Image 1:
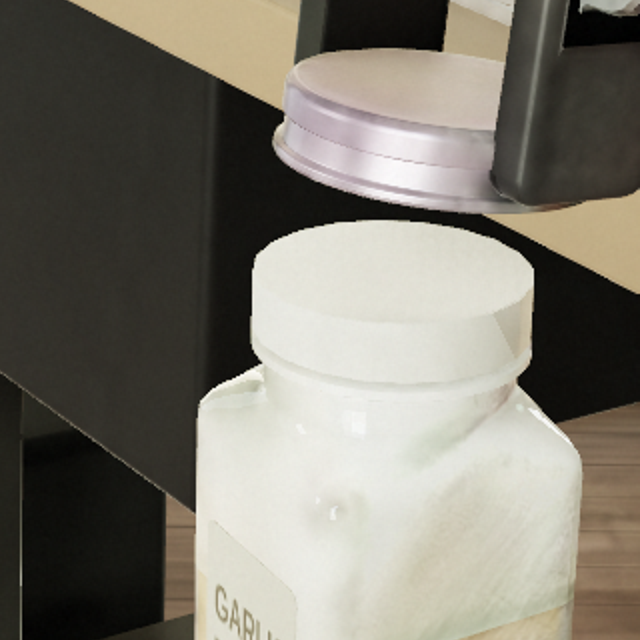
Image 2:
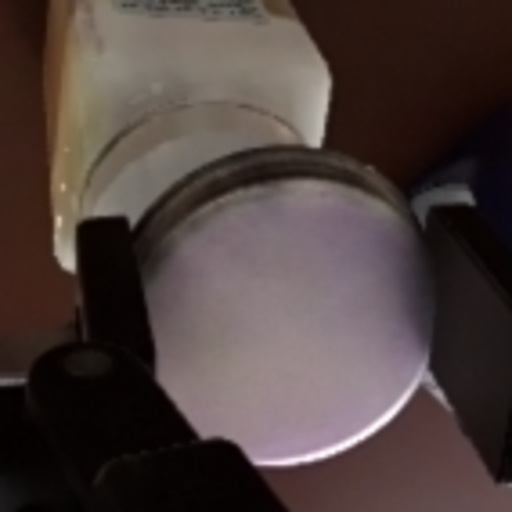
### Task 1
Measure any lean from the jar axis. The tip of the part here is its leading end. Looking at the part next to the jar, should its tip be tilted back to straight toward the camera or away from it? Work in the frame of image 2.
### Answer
Its tip should be tilted back toward the camera.
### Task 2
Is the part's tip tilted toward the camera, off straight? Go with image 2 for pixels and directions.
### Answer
No.
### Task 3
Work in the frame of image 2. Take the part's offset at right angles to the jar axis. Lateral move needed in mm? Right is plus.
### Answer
-6 mm
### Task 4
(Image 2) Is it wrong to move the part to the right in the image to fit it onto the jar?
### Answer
Yes
